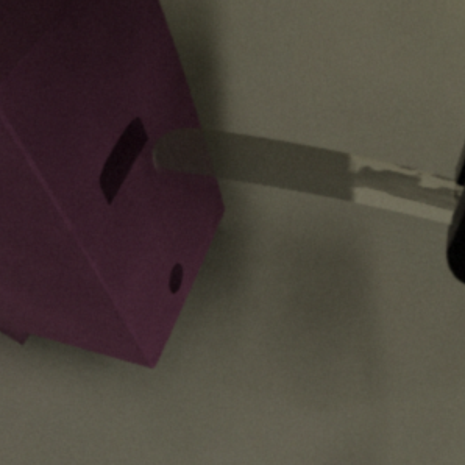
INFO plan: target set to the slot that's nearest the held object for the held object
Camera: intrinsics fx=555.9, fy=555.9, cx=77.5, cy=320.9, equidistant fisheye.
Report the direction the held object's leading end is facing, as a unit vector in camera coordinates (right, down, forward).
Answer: [-0.84, -0.28, 0.46]
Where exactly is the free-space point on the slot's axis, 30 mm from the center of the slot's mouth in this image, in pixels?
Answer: [317, 175]
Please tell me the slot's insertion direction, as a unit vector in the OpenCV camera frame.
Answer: [-0.81, -0.21, 0.54]
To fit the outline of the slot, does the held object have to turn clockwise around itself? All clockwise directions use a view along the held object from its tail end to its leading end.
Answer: no
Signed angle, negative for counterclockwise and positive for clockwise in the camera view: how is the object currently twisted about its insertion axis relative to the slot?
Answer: 9°
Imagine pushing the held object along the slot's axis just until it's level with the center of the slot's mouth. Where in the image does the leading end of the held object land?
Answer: [143, 145]
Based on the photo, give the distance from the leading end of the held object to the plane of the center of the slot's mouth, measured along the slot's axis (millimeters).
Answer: 2
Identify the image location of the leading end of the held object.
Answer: [156, 146]
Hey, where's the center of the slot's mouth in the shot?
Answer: [123, 156]
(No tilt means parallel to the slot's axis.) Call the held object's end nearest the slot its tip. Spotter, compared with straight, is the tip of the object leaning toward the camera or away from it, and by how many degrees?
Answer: Toward the camera, 4°
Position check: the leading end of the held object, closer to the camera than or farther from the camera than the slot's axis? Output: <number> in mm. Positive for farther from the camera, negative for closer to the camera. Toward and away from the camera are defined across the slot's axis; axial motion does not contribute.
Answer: 6
